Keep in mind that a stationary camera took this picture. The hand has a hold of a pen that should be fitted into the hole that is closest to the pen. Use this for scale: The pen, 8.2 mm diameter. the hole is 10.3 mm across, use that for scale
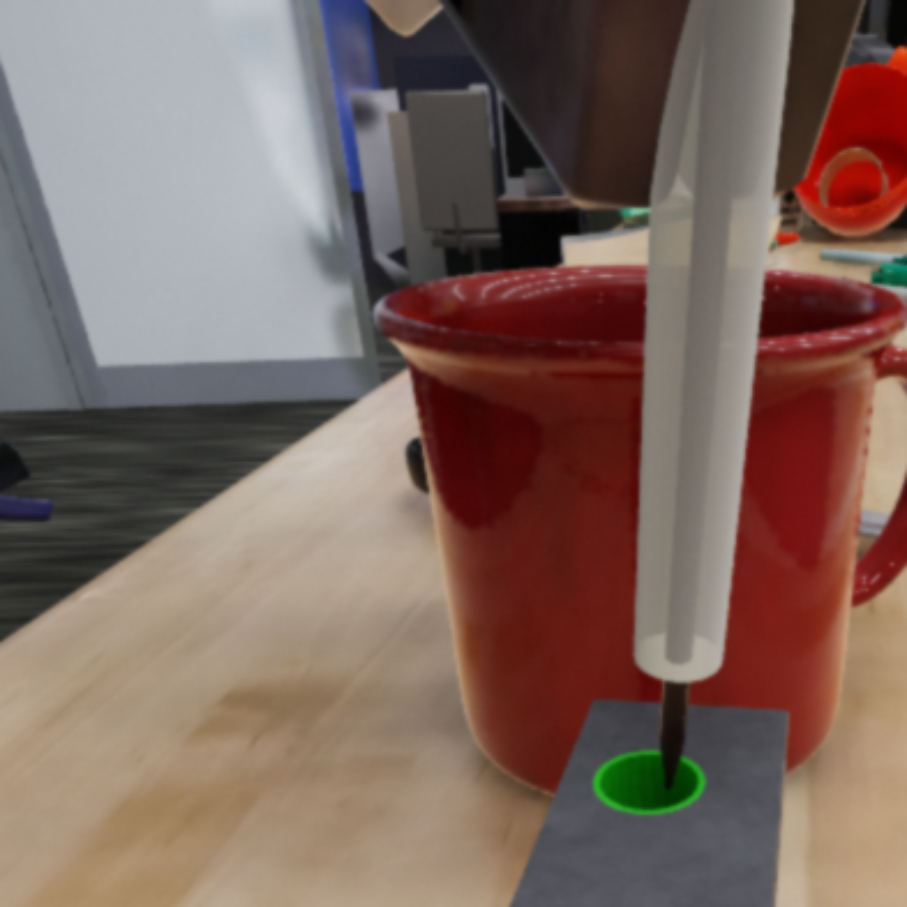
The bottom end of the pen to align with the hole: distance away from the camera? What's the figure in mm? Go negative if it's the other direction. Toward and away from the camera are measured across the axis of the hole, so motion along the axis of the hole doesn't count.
1.5

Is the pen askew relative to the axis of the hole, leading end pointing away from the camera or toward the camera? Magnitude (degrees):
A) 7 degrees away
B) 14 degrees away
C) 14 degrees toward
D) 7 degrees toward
A

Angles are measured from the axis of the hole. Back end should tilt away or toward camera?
away

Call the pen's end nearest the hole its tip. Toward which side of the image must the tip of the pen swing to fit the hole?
Right

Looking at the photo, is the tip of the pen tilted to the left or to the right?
To the left.
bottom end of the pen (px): (668, 787)
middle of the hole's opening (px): (649, 781)
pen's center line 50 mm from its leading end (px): (710, 240)
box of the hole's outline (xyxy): [599, 754, 698, 810]
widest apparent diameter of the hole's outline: 99 px
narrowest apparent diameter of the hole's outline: 56 px
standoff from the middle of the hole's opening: 0.2 mm
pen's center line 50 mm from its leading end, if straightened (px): (661, 225)
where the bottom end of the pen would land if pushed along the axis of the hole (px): (668, 788)
